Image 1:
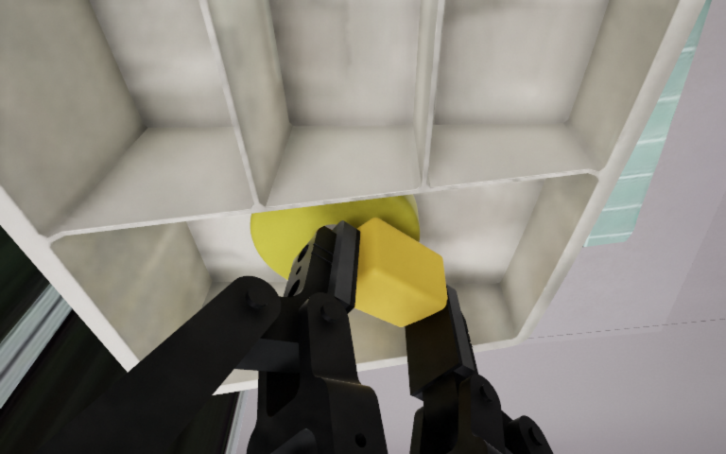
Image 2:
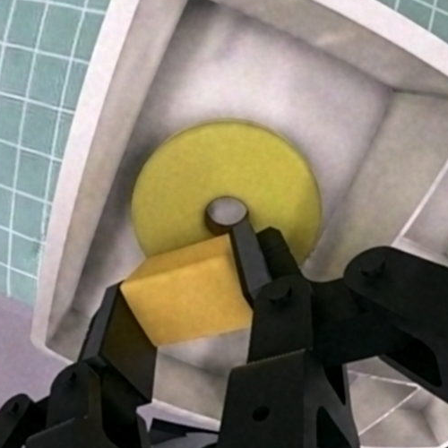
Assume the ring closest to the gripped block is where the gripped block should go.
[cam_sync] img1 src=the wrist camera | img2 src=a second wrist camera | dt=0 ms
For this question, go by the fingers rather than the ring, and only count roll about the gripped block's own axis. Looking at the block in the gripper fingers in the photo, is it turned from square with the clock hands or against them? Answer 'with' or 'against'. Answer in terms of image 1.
with
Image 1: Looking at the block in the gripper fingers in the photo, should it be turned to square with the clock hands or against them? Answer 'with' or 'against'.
against
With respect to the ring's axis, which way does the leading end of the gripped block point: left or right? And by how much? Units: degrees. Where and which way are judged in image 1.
Left, 1 degree
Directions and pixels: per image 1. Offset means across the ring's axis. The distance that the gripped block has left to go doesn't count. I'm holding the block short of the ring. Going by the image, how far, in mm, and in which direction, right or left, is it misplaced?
20.5 mm, right
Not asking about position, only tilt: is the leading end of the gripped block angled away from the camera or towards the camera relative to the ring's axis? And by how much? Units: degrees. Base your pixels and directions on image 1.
Towards, 10 degrees
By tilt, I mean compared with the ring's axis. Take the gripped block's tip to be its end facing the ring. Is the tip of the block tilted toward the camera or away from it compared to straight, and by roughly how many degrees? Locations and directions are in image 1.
Toward the camera, 10°
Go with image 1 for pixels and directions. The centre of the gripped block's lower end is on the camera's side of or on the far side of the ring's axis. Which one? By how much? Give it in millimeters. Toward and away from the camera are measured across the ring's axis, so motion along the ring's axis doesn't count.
Camera's side, 1.6 mm
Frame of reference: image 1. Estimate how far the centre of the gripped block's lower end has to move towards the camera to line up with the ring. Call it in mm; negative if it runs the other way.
-1.6
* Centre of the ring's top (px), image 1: (334, 242)
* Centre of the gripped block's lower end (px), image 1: (388, 249)
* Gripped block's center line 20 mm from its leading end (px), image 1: (389, 297)
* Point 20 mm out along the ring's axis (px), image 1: (329, 283)
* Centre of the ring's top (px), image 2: (226, 221)
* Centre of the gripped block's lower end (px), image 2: (202, 275)
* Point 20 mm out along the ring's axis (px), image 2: (225, 247)
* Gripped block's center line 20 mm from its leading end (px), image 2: (186, 304)
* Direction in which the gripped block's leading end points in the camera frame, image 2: [0.19, -0.11, 0.98]
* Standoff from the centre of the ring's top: 3.8 mm
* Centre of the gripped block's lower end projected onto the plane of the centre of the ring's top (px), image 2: (202, 270)
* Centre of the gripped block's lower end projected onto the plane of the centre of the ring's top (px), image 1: (388, 242)
